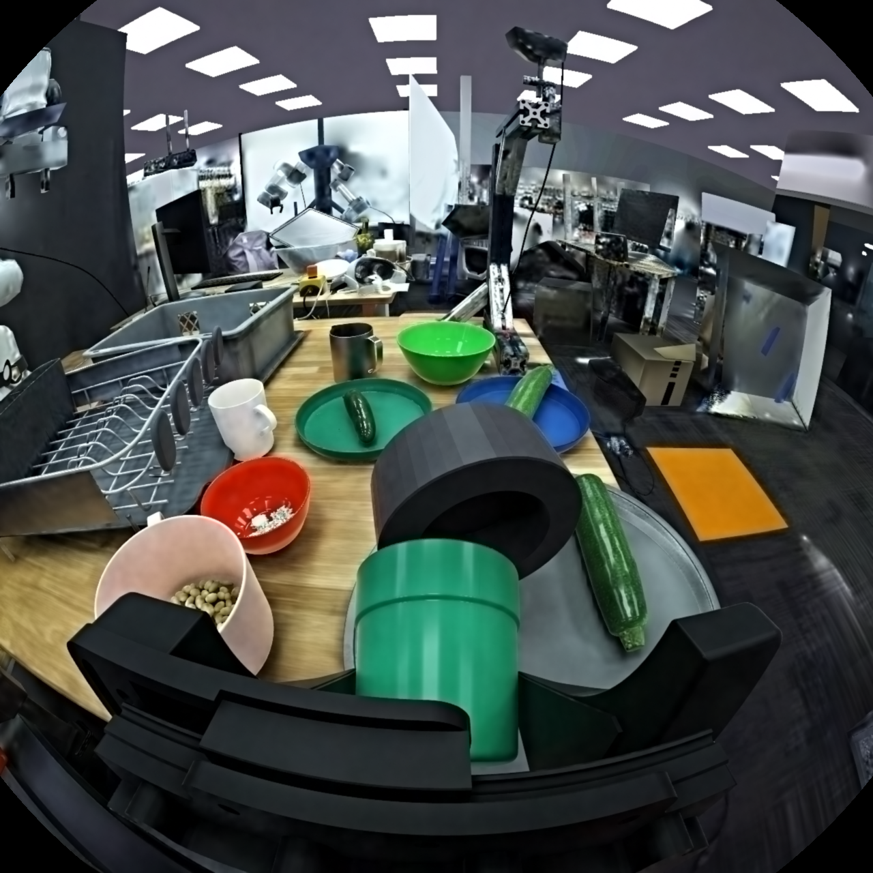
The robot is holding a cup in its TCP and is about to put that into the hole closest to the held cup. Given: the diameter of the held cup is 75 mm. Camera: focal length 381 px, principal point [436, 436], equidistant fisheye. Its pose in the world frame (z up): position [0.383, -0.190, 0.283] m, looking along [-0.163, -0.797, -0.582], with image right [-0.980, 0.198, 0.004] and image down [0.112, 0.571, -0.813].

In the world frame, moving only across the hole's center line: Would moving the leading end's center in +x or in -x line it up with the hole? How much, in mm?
-x, 32.7 mm
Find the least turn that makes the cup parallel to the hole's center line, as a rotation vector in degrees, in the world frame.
[2, 0, 12]
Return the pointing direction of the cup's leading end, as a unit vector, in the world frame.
[-0.20, -0.98, 0.03]
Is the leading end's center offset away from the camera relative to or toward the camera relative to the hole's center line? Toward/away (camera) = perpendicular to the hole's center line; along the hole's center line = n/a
toward
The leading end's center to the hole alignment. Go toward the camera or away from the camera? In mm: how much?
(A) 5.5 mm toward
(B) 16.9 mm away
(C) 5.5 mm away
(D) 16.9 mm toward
B
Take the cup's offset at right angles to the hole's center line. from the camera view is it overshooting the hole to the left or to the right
to the left
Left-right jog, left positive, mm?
-29.7 mm
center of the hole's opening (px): [485, 541]
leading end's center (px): [437, 585]
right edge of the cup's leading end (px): [518, 574]
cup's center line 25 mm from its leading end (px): [437, 633]
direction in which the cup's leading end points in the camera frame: [0.01, -0.61, 0.80]
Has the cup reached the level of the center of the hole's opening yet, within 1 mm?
no
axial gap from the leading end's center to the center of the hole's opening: 28.2 mm
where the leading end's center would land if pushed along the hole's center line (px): [426, 540]
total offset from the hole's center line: 34.2 mm
